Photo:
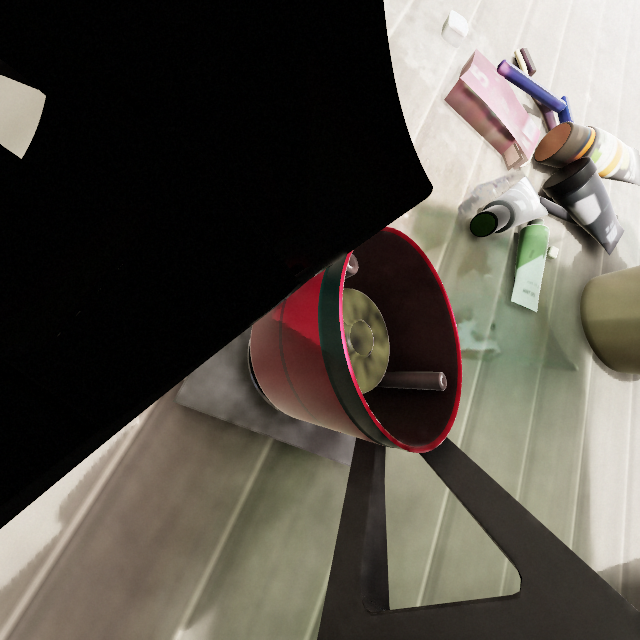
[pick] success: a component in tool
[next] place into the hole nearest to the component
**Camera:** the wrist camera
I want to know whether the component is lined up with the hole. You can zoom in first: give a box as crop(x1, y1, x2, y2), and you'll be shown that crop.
crop(190, 200, 520, 530)
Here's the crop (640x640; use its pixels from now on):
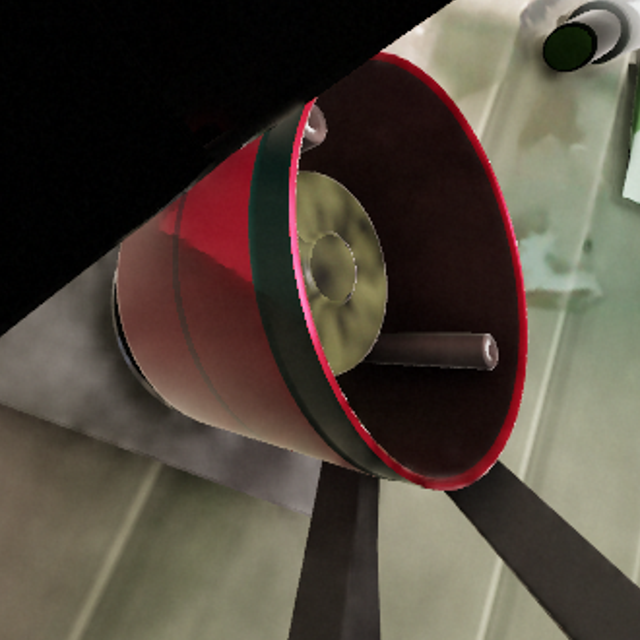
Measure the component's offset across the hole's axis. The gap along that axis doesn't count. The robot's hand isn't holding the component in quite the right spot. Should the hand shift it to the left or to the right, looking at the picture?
It should shift it to the right.
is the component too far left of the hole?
yes
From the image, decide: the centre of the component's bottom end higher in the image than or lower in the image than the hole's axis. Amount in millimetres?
Higher, 4 mm
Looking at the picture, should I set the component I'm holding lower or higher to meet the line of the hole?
lower
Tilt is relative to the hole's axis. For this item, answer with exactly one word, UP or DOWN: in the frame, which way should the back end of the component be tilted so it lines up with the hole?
DOWN
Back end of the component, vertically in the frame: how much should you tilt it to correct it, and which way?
4°, down
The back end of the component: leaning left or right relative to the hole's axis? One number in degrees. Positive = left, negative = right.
-23
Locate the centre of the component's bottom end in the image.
[244, 282]
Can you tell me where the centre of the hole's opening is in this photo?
[237, 296]
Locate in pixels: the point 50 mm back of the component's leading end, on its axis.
[438, 250]
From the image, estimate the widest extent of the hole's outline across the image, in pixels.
243 px
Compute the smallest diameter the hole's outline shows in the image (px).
233 px
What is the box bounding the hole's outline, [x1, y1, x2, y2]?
[112, 180, 345, 423]
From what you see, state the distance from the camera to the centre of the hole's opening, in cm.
11.5 cm
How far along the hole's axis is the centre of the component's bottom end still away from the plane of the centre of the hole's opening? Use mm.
Hard to tell when looking along the axis: about 8 to 21 mm. A side view would settle it.
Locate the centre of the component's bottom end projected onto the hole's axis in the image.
[250, 296]
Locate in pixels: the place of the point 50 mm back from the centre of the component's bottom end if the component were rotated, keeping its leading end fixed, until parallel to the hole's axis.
[337, 272]
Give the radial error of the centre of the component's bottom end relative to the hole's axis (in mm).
4 mm
